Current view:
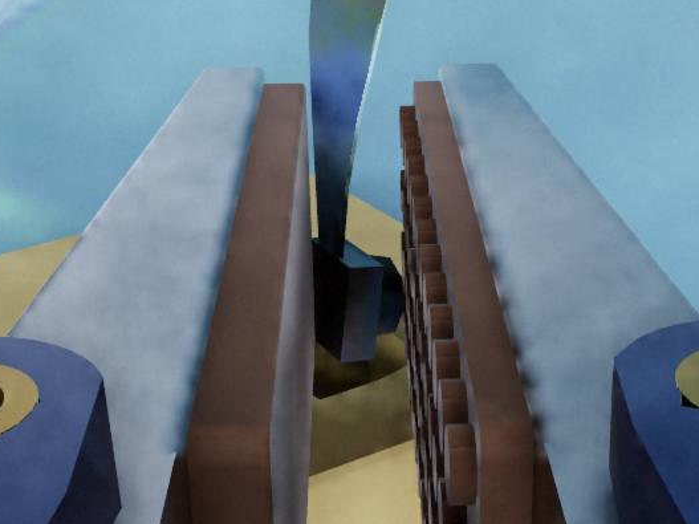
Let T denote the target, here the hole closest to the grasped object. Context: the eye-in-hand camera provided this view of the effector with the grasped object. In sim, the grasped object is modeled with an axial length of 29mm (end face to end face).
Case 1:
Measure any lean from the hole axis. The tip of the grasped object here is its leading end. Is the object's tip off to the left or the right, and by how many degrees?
The left, 11°
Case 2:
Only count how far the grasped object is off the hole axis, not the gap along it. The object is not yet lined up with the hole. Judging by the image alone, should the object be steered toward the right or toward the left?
Toward the left
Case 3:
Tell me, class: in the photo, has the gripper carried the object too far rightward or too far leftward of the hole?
It has carried it too far rightward.
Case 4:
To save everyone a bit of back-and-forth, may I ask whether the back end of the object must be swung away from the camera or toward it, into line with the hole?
Toward
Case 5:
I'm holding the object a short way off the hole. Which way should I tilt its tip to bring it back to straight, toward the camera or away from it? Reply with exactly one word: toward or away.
away
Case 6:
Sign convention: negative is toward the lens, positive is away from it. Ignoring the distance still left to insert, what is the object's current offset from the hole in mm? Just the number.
-7
